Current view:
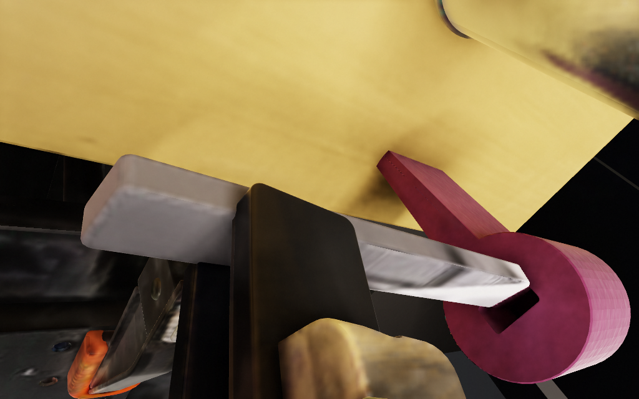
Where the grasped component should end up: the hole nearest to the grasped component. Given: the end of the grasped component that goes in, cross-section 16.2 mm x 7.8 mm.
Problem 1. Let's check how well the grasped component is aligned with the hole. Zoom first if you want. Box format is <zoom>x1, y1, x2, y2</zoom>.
<zoom>380, 179, 600, 399</zoom>
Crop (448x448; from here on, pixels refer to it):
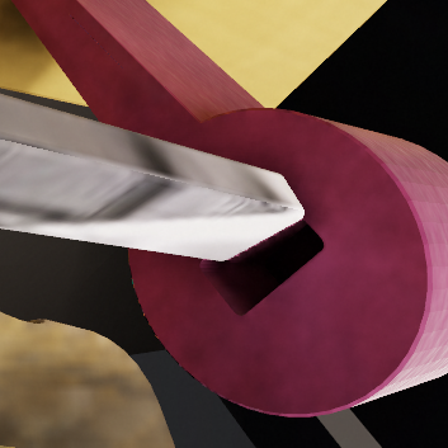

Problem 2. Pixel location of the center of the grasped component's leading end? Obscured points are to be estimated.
[256, 218]

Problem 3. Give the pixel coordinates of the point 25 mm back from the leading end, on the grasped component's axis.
[172, 199]

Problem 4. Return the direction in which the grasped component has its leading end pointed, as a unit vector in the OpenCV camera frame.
[0.76, 0.24, 0.61]

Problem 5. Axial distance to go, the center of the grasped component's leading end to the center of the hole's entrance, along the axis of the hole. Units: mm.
2.5 mm

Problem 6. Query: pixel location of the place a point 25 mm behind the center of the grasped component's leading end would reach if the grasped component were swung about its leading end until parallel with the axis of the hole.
[179, 214]

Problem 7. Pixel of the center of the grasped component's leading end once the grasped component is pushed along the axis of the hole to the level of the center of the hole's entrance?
[263, 218]

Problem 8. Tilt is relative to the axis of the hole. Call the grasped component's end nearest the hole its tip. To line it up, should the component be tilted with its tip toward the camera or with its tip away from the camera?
Tilt it 2.2° with its tip away from the camera.

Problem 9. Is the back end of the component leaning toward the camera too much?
No

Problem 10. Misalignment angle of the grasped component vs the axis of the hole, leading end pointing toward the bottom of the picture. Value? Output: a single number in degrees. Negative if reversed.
4.8

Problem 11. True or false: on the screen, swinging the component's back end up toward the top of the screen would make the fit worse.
True

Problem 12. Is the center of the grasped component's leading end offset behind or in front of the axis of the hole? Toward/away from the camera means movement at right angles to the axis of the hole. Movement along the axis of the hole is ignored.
In front

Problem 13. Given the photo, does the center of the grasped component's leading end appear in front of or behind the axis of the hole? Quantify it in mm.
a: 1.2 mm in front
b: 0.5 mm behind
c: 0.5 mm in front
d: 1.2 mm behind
a

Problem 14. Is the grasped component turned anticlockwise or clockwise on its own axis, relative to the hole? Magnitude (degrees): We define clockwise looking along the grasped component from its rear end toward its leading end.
Clockwise, 9.9°

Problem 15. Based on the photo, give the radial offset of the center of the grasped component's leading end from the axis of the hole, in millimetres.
6.1 mm
